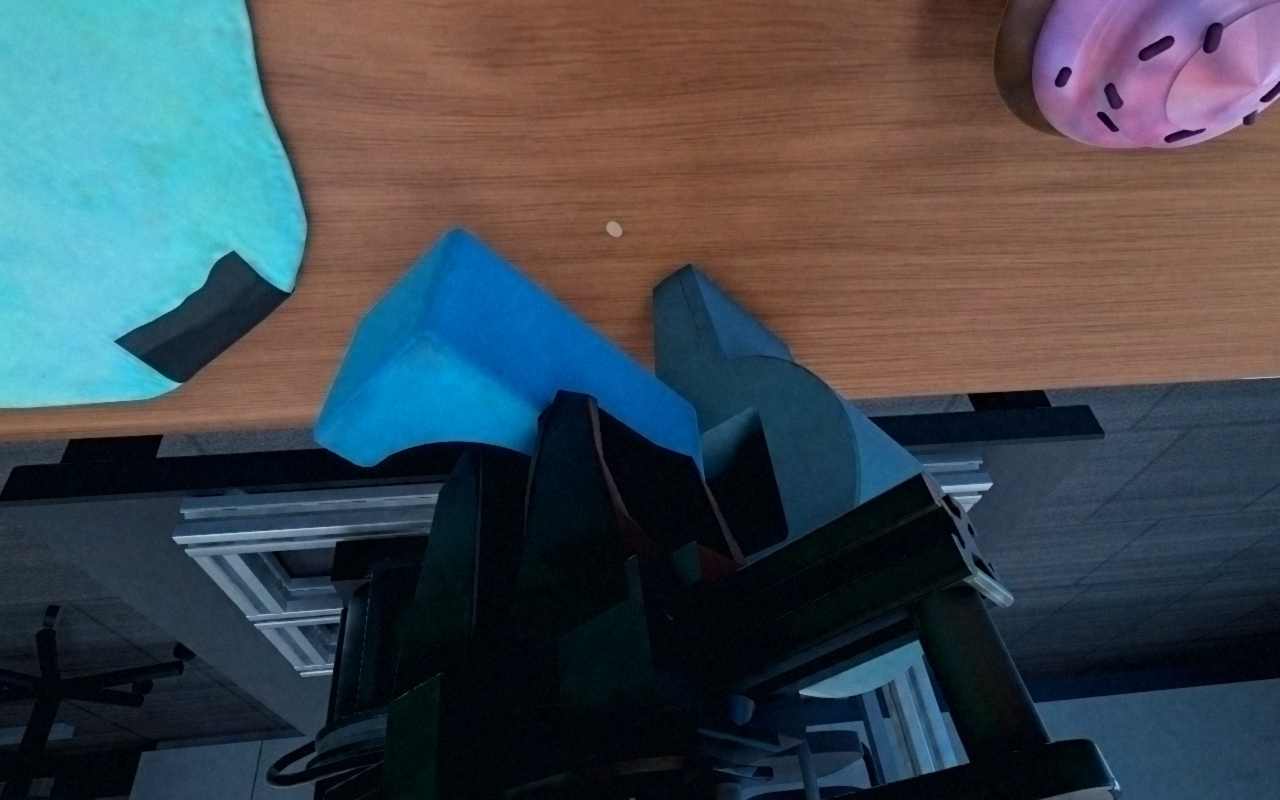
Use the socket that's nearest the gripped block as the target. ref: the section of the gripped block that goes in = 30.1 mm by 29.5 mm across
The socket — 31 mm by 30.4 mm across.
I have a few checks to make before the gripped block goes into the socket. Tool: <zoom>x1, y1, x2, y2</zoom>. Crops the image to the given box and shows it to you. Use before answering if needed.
<zoom>250, 180, 870, 800</zoom>
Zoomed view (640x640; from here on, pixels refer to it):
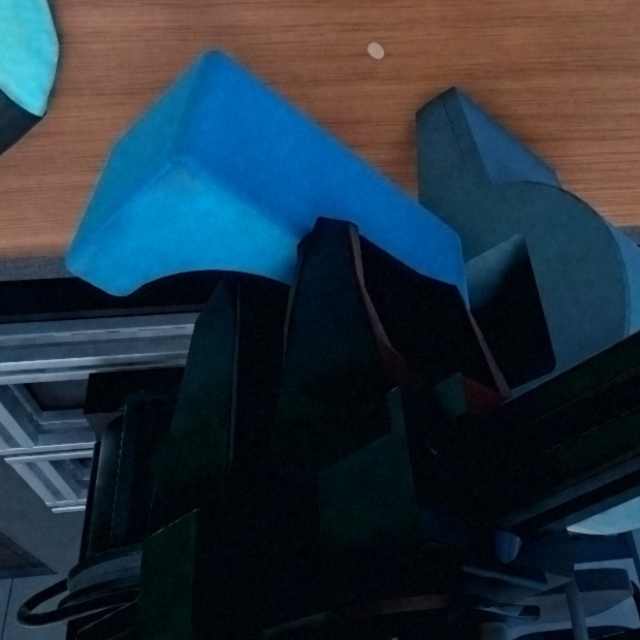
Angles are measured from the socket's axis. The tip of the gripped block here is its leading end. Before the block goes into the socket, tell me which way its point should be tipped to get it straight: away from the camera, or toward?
Away
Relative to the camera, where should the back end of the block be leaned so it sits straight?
Toward the camera
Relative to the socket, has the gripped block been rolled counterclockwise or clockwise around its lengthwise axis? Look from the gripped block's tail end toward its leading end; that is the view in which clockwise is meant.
counterclockwise
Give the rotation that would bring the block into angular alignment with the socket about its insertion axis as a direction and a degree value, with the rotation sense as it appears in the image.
clockwise 5 deg
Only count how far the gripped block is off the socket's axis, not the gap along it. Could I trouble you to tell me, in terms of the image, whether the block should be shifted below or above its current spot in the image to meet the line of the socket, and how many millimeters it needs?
Above, 6.0 mm
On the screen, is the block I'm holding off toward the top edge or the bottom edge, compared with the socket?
bottom
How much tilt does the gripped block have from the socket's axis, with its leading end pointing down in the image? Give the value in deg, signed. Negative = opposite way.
8
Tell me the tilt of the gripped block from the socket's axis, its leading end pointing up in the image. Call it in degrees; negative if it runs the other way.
-8
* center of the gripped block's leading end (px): [411, 329]
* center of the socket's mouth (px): [476, 327]
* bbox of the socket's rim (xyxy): [410, 231, 557, 425]
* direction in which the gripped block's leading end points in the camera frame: [0.67, 0.54, 0.51]
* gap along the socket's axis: 15.8 mm
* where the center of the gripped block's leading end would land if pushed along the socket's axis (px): [462, 354]
